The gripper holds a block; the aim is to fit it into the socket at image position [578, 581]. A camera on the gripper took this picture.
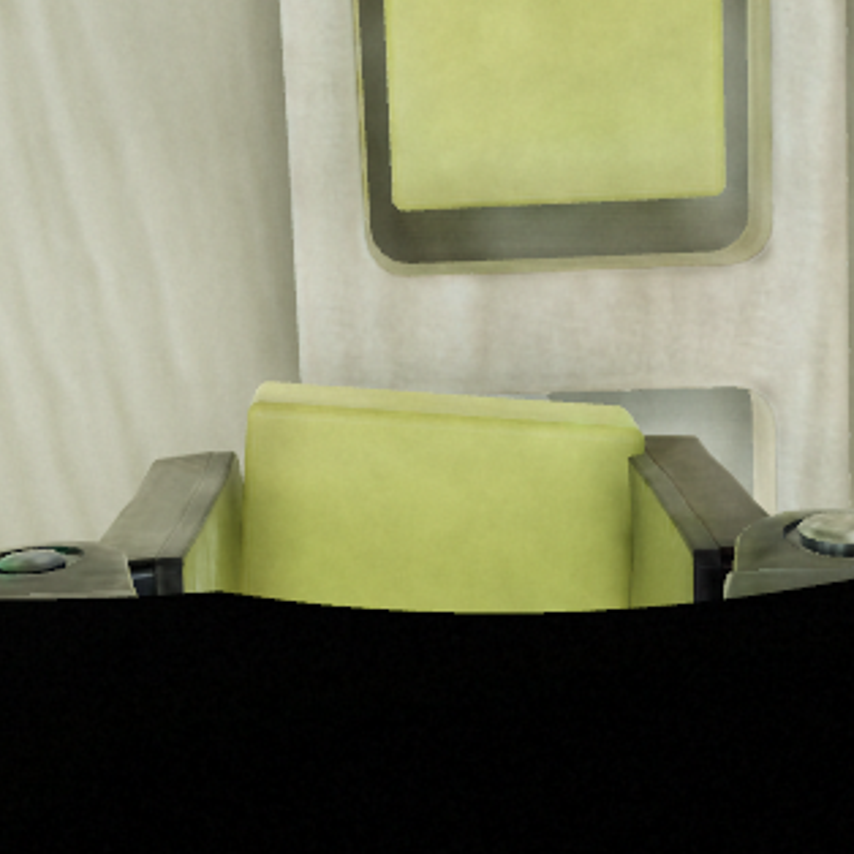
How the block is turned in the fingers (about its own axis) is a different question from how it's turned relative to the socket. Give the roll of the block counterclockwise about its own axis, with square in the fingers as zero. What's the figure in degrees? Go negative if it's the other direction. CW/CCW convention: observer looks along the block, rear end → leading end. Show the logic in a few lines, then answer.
Across its leading end, its midline runs from [247, 557] to [613, 585]
Square in the fingers, that would run from [247, 578] to [614, 564]
So it's rolled about 7° clockwise
=> -7
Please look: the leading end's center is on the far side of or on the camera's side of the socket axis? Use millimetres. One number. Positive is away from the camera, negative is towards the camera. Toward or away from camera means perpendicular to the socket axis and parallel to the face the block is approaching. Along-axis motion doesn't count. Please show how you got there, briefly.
Leading end at [429, 571], socket at [578, 581]
Gap along the axis ≈ 25.3 mm
Pushed straight in, it lands at [427, 501]
Its miss has a component of 104.0 px towards the camera
Scale that way ≈ 9.74 px/mm
Offset = 104.0 / 9.74 = 10.7 mm
=> -10.7
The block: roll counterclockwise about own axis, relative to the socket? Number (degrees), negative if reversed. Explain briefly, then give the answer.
Across its leading end, its midline runs from [247, 557] to [613, 585]
Matched to the socket, that would run from [247, 576] to [614, 566]
So it's rolled about 6° clockwise
=> -6
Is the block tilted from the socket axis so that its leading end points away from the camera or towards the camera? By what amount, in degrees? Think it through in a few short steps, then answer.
Leading end at [429, 571]
10 mm back along its center line: [431, 607]
If it were straight, that would be at [430, 606]
The difference has a component of 0.8 px away from the camera
At about 12.16 px/mm, that's 0.8 / 12.16 = 0.1 mm
Its rear end leans asin(0.1 / 10) = 1° that way, so its leading end points towards the camera
=> 1 degree towards
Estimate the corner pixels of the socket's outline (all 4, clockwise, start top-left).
[373, 398], [777, 384], [781, 762], [388, 768]
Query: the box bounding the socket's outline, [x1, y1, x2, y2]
[373, 384, 781, 768]
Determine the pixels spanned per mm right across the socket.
10.1
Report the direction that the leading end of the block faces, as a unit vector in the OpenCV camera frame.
[0.06, -0.14, 0.99]
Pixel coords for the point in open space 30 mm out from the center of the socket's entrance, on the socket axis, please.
[611, 684]
